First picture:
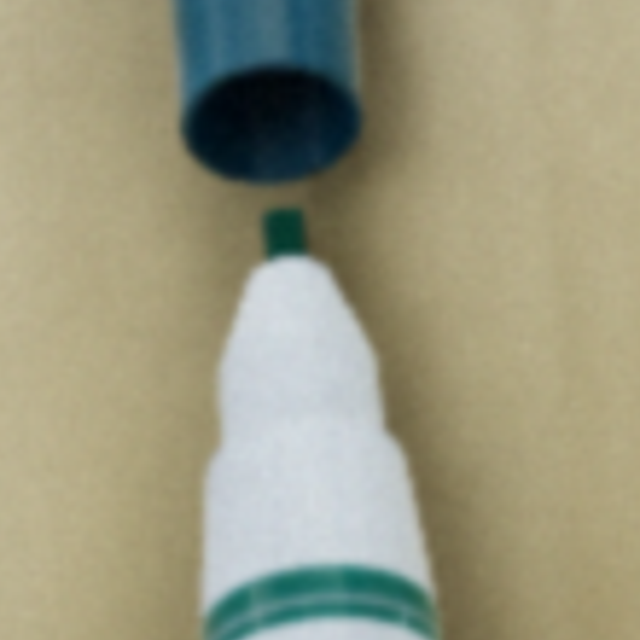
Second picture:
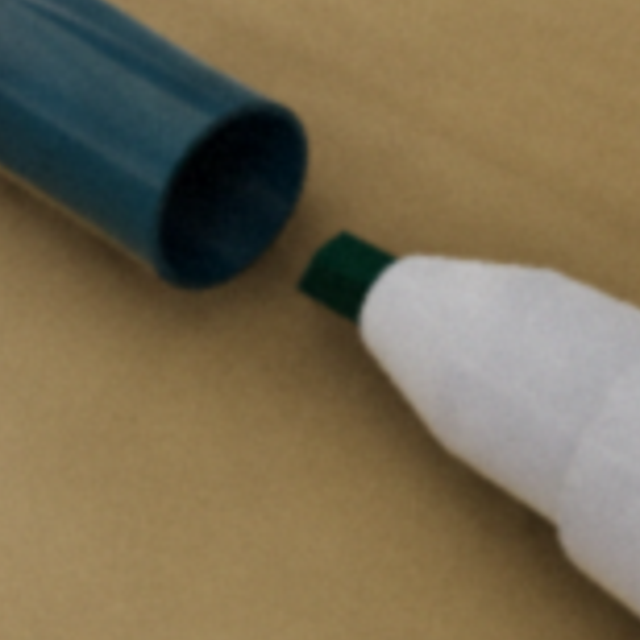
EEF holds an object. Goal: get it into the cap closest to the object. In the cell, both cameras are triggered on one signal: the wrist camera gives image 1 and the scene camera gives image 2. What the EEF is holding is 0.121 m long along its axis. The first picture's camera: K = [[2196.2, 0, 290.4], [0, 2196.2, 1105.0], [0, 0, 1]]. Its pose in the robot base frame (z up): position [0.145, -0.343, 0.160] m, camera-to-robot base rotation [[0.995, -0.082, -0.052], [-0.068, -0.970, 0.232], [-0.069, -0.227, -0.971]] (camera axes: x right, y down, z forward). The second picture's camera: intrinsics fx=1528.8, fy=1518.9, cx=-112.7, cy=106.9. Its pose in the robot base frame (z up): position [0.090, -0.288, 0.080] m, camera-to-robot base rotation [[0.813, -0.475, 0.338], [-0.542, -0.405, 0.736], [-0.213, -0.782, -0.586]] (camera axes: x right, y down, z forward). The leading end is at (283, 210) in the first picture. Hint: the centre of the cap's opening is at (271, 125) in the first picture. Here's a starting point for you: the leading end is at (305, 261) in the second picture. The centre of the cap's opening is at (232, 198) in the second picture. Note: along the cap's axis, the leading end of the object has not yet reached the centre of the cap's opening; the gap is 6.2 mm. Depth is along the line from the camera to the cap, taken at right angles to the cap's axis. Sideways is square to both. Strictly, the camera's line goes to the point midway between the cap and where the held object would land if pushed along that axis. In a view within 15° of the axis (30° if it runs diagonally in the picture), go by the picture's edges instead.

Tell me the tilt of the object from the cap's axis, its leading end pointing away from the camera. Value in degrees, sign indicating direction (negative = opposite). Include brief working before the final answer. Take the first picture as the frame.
If it were straight, the object would be seen about 54° from end-on
It's seen about 51° from end-on
Its tail end leans 54 - 51 = 3° closer to the camera, so its leading end points farther from the camera
So: 3

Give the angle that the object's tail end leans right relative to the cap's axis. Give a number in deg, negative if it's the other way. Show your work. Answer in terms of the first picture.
Leading end at (283, 210)
30 mm back along its center line: (312, 542)
If it were straight, that would be at (309, 554)
The difference has a component of 3.2 px right
At about 13.24 px/mm, that's 3.2 / 13.24 = 0.2 mm
Its tail end leans asin(0.2 / 30) = 0° that way
So: 0

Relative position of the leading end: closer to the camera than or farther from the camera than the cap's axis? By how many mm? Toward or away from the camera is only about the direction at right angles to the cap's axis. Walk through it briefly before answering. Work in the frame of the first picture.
The first picture: leading end at (283, 210), cap at (271, 125)
The second picture: leading end at (305, 261), cap at (232, 198)
Let g be the gap along the axis, d the offset away from the first picture's camera, and s the offset to the right in the first picture
s ≈ 0.4 mm
In the first picture it looks 6.2 mm out along the axis: 0.79 g + 0.62 d = 6.2
In the second picture it looks 1.0 mm across the axis (down is positive): 0.61 d - 0.79 s = 1.0
Solving: g = 6.2 mm, d = 2.2 mm
So: 2.2 mm farther

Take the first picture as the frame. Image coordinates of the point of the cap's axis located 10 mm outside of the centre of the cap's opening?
(280, 236)

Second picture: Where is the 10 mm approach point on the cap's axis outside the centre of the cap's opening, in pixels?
(344, 268)

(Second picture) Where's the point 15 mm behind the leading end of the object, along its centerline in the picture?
(498, 370)

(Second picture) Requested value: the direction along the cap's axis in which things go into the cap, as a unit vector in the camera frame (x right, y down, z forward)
[-0.54, -0.40, 0.74]

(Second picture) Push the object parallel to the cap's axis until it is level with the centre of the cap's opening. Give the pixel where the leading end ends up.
(238, 219)

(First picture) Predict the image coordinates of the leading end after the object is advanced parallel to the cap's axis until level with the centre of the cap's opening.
(278, 143)

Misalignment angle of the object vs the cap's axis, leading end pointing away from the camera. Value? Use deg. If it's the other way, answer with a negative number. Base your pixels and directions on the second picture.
2

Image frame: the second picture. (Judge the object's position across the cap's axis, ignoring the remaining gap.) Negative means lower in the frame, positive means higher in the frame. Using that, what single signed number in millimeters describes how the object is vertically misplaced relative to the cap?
-1.0 mm

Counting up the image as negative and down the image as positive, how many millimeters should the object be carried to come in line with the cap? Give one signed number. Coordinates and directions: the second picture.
-1.0 mm
